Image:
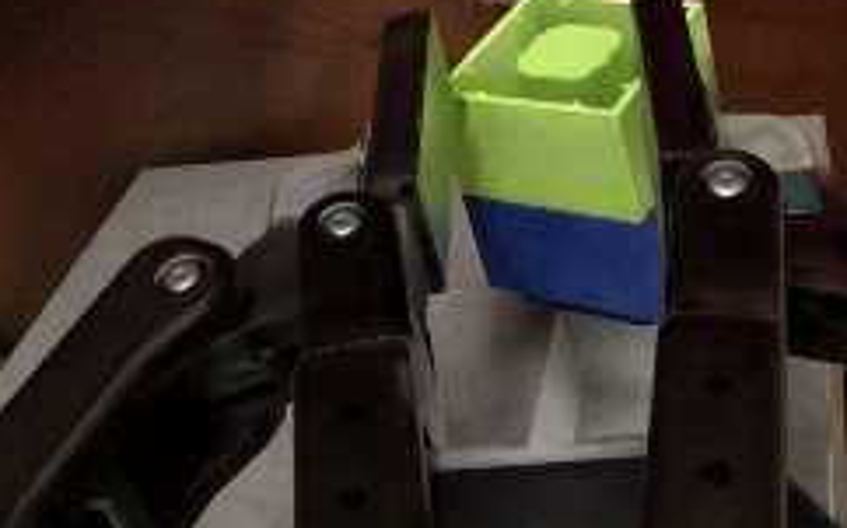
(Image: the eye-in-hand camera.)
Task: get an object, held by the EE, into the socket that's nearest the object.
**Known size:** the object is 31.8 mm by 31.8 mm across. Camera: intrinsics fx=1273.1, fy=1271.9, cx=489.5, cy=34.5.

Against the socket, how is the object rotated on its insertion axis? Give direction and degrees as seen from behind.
Clockwise 18.3°
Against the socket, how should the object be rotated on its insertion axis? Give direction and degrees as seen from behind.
Anticlockwise 18.3°
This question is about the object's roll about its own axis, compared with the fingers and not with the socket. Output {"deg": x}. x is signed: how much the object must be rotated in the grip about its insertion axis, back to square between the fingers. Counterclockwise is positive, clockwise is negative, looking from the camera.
{"deg": 28.8}
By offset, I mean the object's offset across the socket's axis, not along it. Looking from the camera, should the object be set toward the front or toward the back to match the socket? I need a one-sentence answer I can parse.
It should be set toward the front.
